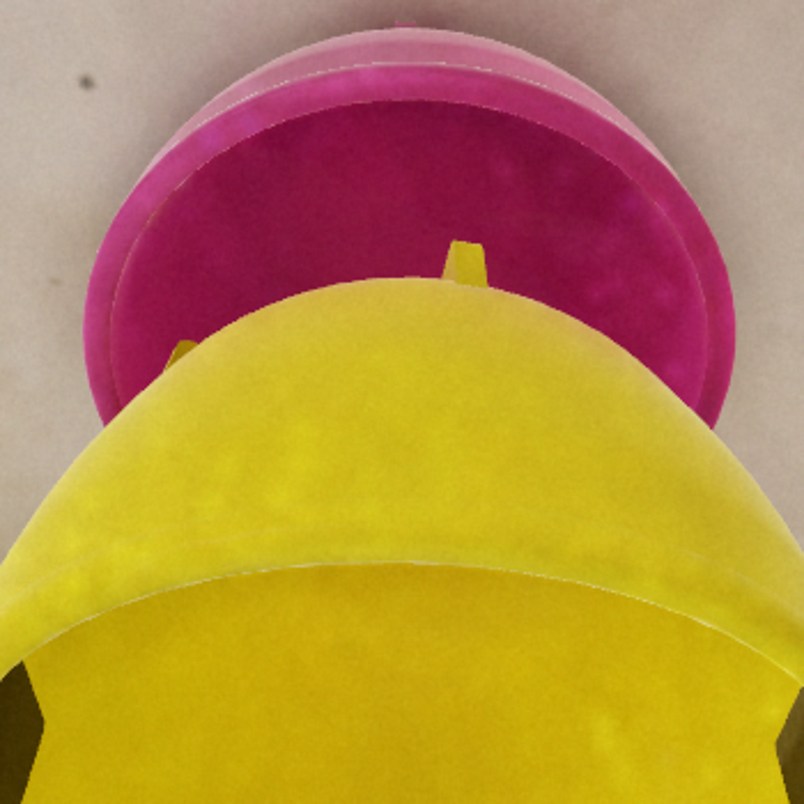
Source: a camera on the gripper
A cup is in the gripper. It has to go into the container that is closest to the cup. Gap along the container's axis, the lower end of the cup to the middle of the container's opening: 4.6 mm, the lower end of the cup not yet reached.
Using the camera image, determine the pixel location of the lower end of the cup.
(411, 439)
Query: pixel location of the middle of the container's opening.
(407, 382)
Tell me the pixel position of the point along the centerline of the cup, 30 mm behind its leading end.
(404, 768)
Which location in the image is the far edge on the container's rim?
(408, 587)
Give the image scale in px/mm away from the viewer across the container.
8.7
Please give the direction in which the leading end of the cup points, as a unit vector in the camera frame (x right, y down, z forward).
[0.03, -0.62, 0.78]
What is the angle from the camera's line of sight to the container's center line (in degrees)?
37.6°
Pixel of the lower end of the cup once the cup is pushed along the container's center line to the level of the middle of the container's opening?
(411, 407)
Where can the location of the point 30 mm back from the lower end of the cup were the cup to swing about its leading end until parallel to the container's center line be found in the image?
(413, 745)
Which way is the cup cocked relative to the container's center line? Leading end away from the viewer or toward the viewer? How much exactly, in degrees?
Toward, 5.2°
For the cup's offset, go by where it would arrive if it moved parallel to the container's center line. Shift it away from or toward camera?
Toward
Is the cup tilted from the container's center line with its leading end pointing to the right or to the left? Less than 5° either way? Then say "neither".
neither
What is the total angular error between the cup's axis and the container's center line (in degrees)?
5.3°
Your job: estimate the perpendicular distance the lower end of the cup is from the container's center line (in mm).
2.9 mm
